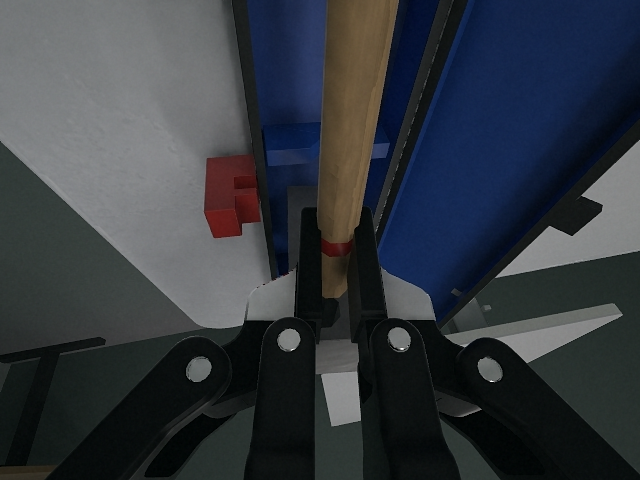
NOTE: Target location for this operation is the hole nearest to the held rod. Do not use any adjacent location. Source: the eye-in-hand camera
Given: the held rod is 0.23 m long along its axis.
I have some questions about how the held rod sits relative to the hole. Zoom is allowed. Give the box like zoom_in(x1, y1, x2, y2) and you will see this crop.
zoom_in(240, 190, 420, 370)
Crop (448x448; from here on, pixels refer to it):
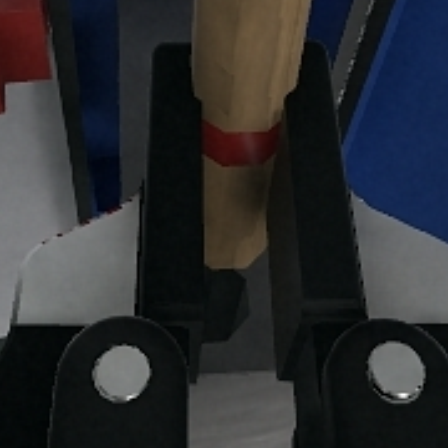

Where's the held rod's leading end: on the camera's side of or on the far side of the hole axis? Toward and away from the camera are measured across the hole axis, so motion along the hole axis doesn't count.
Far side

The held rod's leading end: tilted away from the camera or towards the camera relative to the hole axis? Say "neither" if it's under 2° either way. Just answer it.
Towards

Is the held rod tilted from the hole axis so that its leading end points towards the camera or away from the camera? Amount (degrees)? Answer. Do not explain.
Towards, 8°

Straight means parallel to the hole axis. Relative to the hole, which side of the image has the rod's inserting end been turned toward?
Right

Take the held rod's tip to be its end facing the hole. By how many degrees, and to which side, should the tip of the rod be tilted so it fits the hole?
3° to the left
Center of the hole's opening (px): (203, 298)
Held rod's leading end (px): (224, 237)
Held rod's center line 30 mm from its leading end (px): (240, 90)
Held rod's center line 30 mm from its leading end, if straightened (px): (249, 118)
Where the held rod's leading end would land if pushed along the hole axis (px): (216, 276)
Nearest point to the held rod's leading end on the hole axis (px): (209, 261)
